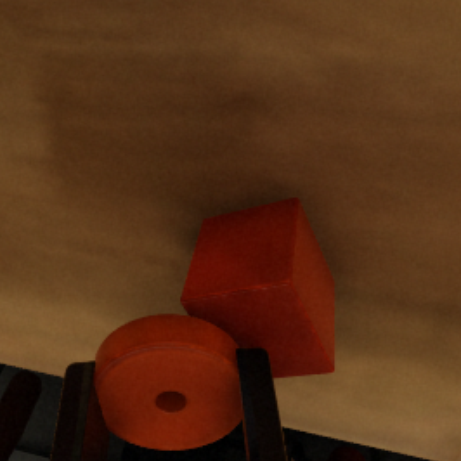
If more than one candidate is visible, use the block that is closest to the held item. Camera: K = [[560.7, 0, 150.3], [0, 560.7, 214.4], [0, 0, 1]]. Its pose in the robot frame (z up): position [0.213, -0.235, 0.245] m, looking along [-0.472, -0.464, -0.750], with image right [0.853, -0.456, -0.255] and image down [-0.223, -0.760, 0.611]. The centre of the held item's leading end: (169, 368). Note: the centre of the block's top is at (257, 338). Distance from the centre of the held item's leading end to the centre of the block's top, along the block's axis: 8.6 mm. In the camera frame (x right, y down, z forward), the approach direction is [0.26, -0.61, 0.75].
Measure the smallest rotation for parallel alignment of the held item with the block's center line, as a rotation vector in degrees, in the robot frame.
[1, -15, 0]
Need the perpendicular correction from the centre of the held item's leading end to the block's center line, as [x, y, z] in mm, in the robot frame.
[21.0, -2.6, 0.0]
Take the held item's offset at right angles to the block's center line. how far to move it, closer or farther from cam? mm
closer, 8.8 mm
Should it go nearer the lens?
Yes
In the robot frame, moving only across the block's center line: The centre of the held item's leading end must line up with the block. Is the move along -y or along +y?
-y
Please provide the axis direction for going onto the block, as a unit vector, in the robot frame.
[0.00, 0.00, -1.00]
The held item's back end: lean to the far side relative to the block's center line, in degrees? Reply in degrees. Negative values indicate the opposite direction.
-8
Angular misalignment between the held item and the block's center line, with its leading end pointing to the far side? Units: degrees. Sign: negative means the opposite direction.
+8
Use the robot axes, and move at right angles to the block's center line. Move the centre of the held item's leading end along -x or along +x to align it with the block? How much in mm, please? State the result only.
+x, 21.0 mm
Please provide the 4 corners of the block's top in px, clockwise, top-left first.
(176, 300), (290, 281), (336, 375), (230, 385)
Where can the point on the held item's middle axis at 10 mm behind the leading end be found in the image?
(169, 401)
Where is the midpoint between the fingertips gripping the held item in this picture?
(170, 375)
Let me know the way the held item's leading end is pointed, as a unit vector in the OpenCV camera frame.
[0.03, -0.52, 0.85]
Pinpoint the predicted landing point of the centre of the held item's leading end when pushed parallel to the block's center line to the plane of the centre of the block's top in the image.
(177, 341)
